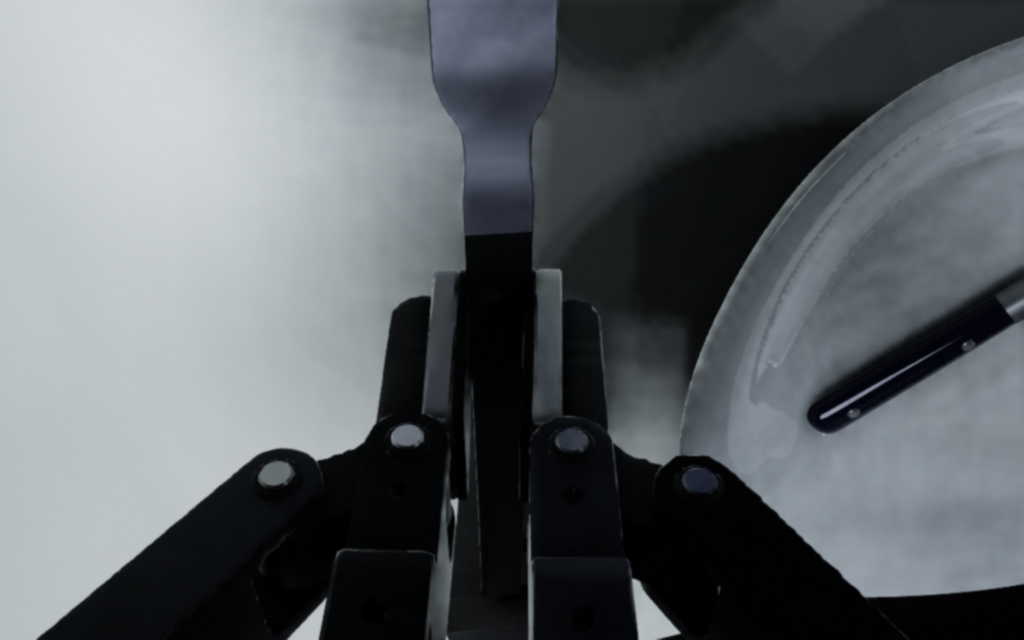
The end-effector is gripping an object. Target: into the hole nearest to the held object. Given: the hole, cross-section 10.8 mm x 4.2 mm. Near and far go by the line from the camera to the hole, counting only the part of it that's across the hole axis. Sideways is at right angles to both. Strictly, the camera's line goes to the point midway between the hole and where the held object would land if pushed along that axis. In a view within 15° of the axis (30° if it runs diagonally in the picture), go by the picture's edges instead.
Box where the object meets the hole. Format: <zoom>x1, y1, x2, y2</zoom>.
<zoom>420, 480, 580, 640</zoom>
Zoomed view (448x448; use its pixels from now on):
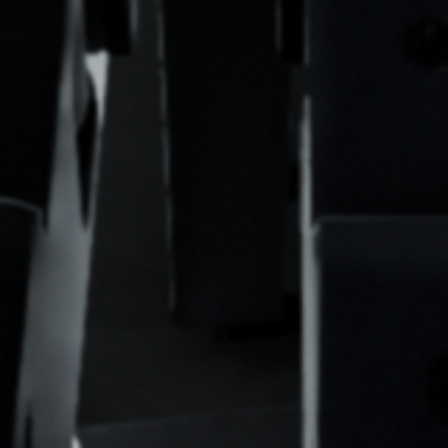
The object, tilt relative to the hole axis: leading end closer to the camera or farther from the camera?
farther
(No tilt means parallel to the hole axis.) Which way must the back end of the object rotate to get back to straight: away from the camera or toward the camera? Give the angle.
Away from the camera, 6.0°
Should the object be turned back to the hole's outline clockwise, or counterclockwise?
clockwise
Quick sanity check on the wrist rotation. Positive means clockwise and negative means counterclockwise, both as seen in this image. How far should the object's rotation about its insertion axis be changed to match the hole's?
7.6°
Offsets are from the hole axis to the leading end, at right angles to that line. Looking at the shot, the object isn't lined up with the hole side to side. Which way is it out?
Left
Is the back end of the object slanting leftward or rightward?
It slants rightward.
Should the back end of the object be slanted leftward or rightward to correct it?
It should be slanted leftward.
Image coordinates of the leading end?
[227, 319]
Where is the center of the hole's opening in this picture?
[270, 316]
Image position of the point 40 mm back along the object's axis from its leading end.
[225, 46]
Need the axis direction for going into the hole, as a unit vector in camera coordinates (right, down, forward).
[0.26, 0.72, 0.64]
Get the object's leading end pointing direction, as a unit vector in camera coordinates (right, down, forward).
[0.00, 0.75, 0.67]
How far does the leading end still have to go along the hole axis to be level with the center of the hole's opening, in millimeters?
1.6 mm
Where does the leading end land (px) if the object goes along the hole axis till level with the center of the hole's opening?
[232, 328]
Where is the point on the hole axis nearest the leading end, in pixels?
[266, 307]
